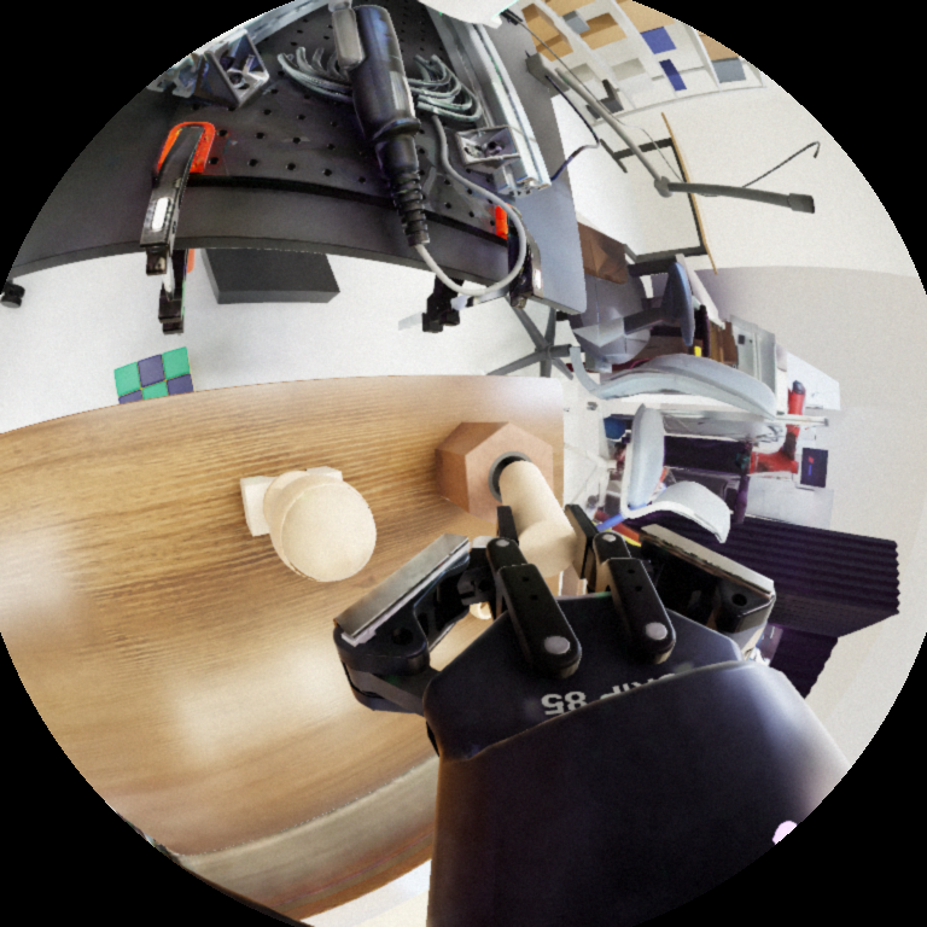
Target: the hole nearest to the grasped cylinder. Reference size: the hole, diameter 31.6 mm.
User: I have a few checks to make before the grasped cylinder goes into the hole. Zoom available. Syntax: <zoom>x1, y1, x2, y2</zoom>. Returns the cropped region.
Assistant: <zoom>440, 380, 660, 600</zoom>
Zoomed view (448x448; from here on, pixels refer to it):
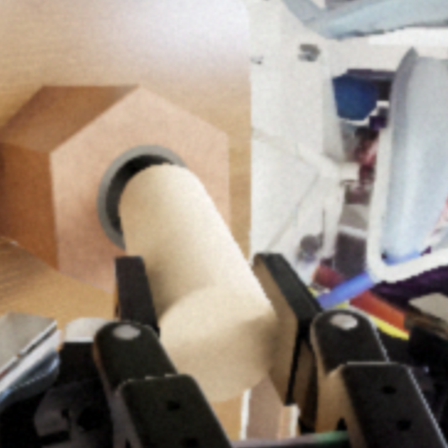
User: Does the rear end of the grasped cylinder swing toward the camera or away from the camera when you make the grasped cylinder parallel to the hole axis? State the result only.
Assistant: Away
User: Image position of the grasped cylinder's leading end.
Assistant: x=163, y=206
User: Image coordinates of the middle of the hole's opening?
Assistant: x=147, y=199
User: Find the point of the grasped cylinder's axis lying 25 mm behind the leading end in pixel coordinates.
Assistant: x=173, y=234
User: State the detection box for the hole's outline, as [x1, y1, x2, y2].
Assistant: [106, 154, 186, 244]
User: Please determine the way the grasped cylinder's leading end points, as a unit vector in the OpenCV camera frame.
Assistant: [0.03, -0.29, 0.96]
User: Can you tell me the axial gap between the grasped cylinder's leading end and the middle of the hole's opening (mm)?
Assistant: 10.6 mm
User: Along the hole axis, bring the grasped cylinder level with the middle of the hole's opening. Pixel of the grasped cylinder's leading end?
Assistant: x=148, y=201
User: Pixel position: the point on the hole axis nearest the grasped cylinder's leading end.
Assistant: x=162, y=204
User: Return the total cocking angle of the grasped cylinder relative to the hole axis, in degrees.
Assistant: 23.4 degrees
